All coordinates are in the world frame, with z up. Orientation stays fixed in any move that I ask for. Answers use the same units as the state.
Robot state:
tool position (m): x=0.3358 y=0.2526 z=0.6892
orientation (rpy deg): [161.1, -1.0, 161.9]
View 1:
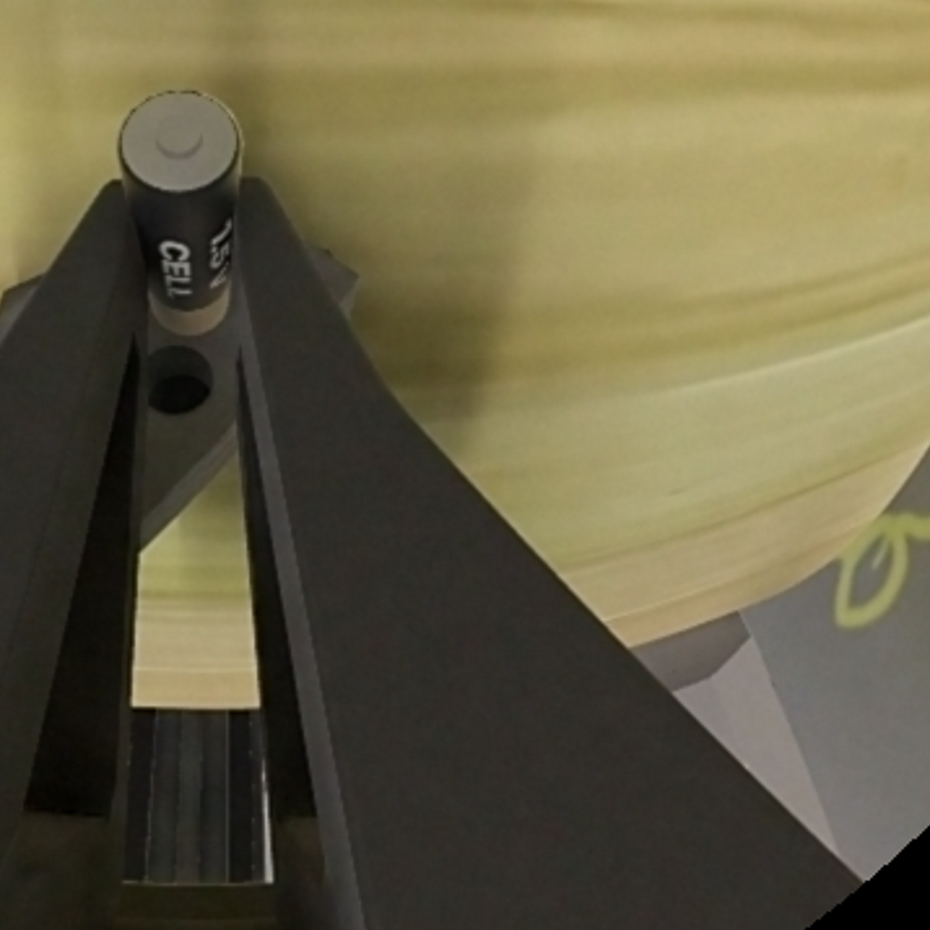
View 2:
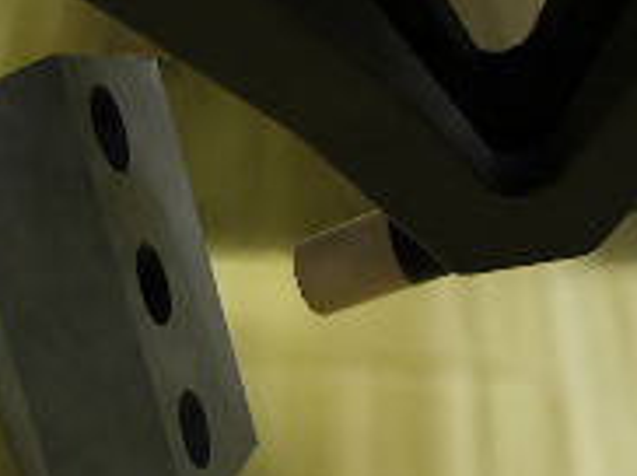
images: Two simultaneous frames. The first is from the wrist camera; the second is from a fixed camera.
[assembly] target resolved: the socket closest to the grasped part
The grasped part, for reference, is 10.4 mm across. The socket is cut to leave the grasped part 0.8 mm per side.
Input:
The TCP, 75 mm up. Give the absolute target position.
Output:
x=0.3358 y=0.2526 z=0.7642
